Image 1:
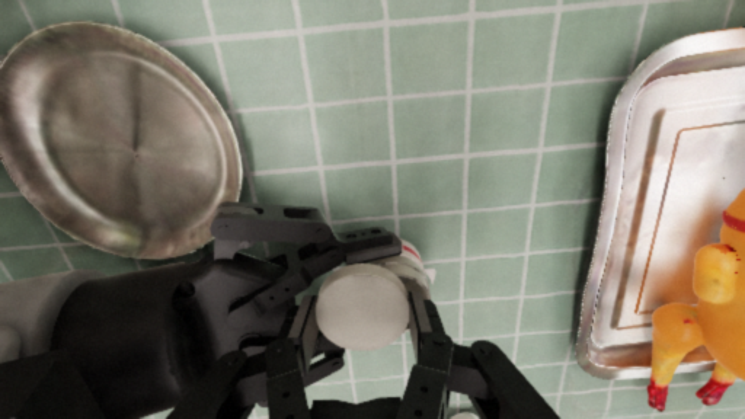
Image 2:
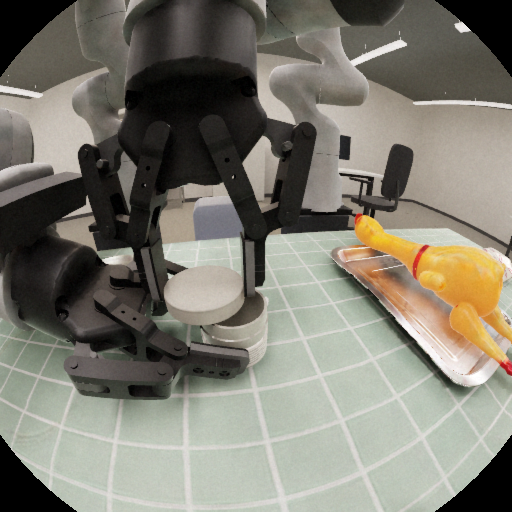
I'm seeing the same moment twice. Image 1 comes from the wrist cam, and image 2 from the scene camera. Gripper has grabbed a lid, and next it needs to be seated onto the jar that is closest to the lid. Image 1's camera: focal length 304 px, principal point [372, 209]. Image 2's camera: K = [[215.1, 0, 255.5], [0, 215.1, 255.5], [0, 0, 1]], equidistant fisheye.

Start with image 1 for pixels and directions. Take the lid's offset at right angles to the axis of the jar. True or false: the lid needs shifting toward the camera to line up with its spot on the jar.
False
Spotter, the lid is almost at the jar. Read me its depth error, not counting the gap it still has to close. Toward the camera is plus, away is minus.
+5.3 mm
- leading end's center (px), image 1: [363, 302]
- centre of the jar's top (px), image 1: [393, 305]
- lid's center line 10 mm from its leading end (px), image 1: [362, 313]
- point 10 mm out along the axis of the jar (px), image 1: [394, 317]
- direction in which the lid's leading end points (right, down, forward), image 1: [-0.01, -0.36, 0.93]
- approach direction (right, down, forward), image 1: [-0.02, -0.38, 0.92]
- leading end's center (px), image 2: [205, 298]
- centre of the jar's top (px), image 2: [232, 303]
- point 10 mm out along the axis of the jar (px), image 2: [231, 291]
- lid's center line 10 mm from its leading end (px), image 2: [203, 286]
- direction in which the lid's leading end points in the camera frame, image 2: [0.01, 0.90, 0.44]
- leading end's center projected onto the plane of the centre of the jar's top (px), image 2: [205, 300]
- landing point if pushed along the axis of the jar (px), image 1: [363, 300]
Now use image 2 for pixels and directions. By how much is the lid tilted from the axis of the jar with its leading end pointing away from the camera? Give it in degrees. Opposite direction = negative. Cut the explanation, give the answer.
-1
